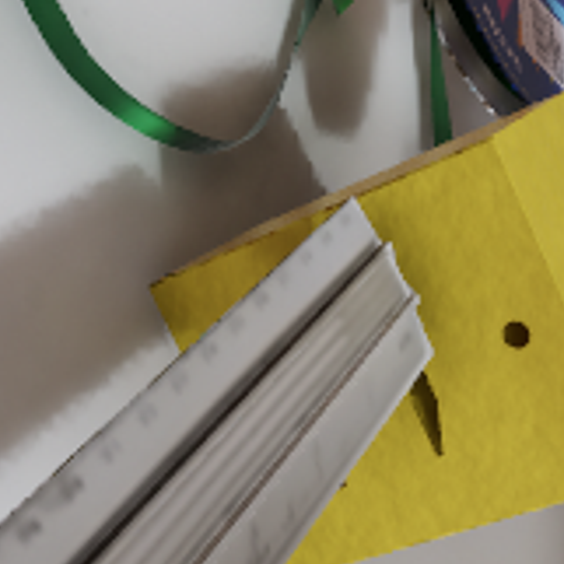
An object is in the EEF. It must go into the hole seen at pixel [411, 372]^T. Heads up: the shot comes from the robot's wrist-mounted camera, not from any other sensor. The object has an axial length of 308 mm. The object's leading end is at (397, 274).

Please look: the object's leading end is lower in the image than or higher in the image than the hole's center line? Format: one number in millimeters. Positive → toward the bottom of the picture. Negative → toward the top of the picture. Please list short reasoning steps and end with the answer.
Leading end at (397, 274), hole at (411, 372)
Gap along the axis ≈ 5.5 mm
Pushed straight in, it lands at (409, 265)
Its miss has a component of 106.1 px toward the top of the picture
Scale that way ≈ 5.19 px/mm
Offset = 106.1 / 5.19 = 20.4 mm
Answer: -20.4
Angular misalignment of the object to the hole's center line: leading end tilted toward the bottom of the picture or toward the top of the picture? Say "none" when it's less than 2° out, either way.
Up
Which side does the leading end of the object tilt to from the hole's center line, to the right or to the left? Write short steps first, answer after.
Leading end at (397, 274)
50 mm back along its center line: (298, 390)
If it were straight, that would be at (268, 368)
The difference has a component of 28.4 px to the right
At about 6.15 px/mm, that's 28.4 / 6.15 = 4.6 mm
Its tail end leans asin(4.6 / 50) = 5° that way, so its leading end points to the left
Answer: Left
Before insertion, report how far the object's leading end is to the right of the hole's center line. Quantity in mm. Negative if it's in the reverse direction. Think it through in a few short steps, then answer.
Leading end at (397, 274), hole at (411, 372)
Gap along the axis ≈ 5.5 mm
Pushed straight in, it lands at (409, 265)
Its miss has a component of 2.6 px to the left
Scale that way ≈ 5.15 px/mm
Offset = 2.6 / 5.15 = 0.5 mm
Answer: -0.5
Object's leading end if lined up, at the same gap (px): (399, 382)
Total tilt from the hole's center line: 6°
